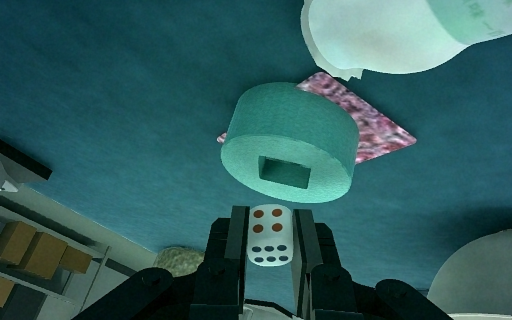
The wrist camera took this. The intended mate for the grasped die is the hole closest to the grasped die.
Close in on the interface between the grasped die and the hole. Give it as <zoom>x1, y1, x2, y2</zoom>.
<zoom>200, 120, 380, 300</zoom>
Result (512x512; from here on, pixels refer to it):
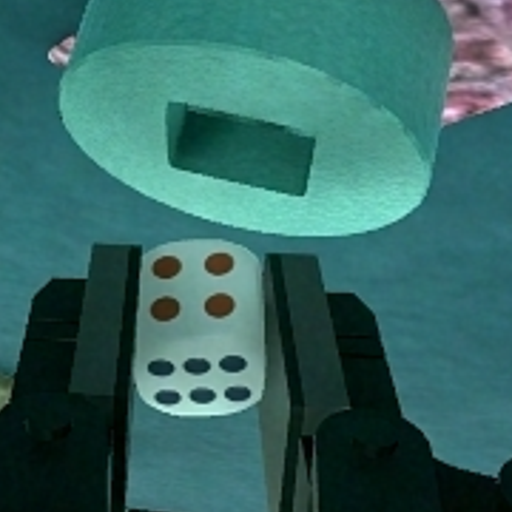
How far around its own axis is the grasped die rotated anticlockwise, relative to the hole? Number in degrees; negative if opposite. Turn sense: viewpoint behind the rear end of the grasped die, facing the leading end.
9
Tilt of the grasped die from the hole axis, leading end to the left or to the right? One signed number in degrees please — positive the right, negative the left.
-10
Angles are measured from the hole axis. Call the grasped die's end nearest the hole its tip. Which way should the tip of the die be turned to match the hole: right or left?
Right
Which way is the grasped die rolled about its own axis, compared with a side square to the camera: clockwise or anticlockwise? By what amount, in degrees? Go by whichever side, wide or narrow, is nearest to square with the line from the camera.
8° anticlockwise
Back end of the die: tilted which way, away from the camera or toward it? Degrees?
Toward the camera, 20°
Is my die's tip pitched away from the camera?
Yes.
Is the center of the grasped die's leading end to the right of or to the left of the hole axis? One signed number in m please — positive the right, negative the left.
0.000
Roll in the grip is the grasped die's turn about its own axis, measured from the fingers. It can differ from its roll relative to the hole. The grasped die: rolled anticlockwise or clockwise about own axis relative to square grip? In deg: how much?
10° anticlockwise
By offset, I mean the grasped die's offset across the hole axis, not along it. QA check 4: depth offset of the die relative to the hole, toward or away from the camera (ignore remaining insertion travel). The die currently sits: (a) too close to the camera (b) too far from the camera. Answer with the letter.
a
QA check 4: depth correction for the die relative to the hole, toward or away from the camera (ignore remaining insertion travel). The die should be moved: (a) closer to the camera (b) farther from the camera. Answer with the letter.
b
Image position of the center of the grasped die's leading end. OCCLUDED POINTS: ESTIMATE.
(202, 276)
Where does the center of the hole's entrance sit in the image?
(238, 150)
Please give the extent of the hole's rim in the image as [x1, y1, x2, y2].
[164, 98, 317, 198]
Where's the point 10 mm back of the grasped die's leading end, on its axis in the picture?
(200, 333)
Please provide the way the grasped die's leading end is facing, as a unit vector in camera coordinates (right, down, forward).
[0.06, -0.68, 0.73]
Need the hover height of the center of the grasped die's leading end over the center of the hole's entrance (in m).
0.022
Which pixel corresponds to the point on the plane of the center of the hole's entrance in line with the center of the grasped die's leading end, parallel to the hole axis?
(237, 143)
